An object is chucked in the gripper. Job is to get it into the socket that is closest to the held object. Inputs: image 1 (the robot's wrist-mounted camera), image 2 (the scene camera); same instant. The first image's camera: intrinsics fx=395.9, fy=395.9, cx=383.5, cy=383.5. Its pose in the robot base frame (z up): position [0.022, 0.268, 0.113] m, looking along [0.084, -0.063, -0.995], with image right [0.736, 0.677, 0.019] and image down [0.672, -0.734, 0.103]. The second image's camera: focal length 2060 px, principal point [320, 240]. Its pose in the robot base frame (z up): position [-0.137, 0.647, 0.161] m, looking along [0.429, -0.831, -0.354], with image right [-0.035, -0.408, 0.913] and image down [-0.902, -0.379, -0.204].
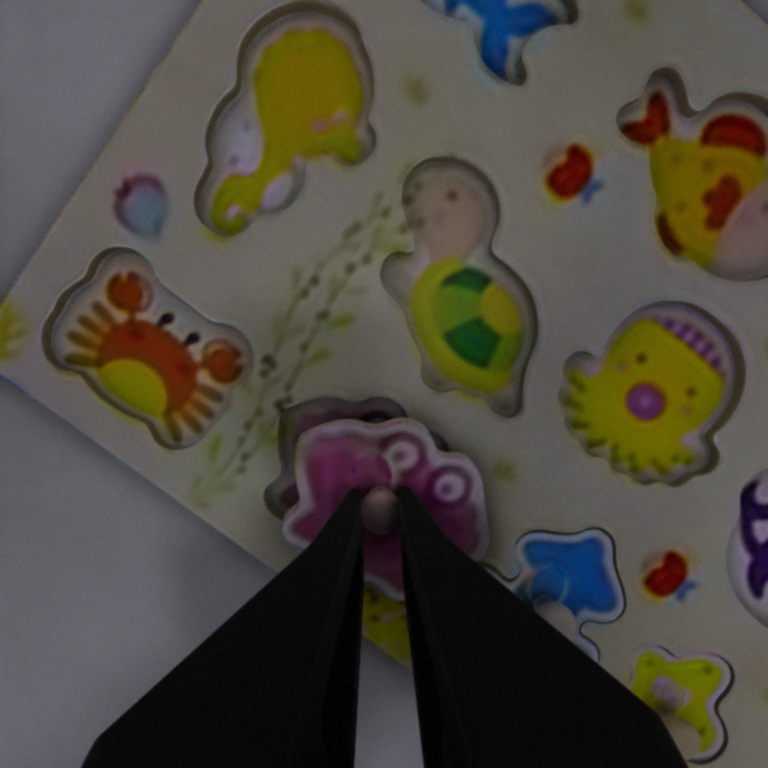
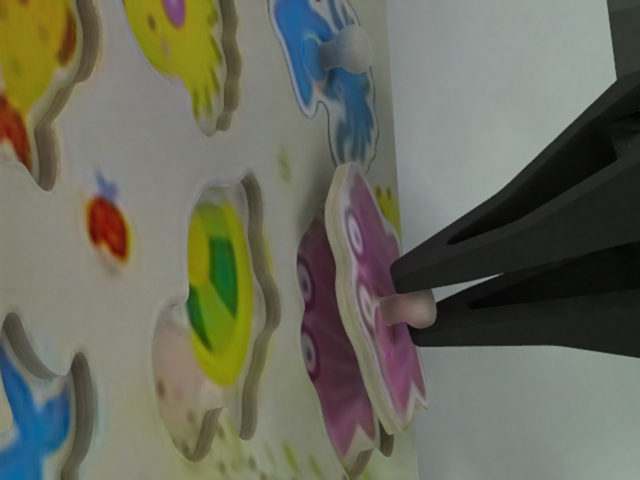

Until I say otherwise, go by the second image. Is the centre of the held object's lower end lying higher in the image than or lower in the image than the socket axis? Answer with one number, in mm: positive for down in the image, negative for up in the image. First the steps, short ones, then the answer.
Leading end at [369, 301], socket at [344, 341]
Gap along the axis ≈ 7.4 mm
Pushed straight in, it lands at [340, 307]
Its miss has a component of 34.1 px up in the image
Scale that way ≈ 4.25 px/mm
Offset = 34.1 / 4.25 = 8.0 mm
Final answer: -8.0
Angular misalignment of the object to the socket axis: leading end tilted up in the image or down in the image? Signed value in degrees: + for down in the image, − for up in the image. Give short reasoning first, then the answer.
Leading end at [369, 301]
10 mm back along its center line: [409, 291]
If it were straight, that would be at [408, 293]
The difference has a component of 1.9 px up in the image
At about 4.29 px/mm, that's 1.9 / 4.29 = 0.4 mm
Its rear end leans asin(0.4 / 10) = 2° that way, so its leading end points down in the image
Final answer: 2
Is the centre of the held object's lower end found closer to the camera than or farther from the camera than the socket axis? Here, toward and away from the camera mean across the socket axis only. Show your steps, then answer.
The second image: leading end at [369, 301], socket at [344, 341]
The first image: leading end at [387, 502], socket at [364, 480]
Let g be the gap along the axis, d the offset away from the second image's camera, and s the offset downward in the second image
s ≈ -8.0 mm
In the second image it looks 7.6 mm out along the axis: 0.94 g + 0.35 d = 7.6
In the first image it looks 6.0 mm out along the axis: 0.34 g + 0.92 d - 0.21 s = 6.0
Solving: g = 7.3 mm, d = 2.0 mm
Final answer: Farther
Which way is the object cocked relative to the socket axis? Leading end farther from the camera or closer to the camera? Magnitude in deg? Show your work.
If it were straight, the object would be seen about 70° from end-on
It's seen about 75° from end-on
Its rear end leans 75 - 70 = 5° farther from the camera, so its leading end points closer to the camera
Final answer: Closer, 5°
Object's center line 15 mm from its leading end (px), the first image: [389, 529]
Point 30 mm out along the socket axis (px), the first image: [361, 522]
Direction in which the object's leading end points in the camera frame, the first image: [-0.04, -0.19, 0.98]
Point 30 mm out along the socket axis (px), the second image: [464, 317]
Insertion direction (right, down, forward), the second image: [-0.91, 0.20, 0.35]
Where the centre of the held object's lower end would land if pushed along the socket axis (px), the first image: [386, 492]
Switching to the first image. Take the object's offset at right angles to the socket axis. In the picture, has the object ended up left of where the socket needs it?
No
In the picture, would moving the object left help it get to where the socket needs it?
Yes
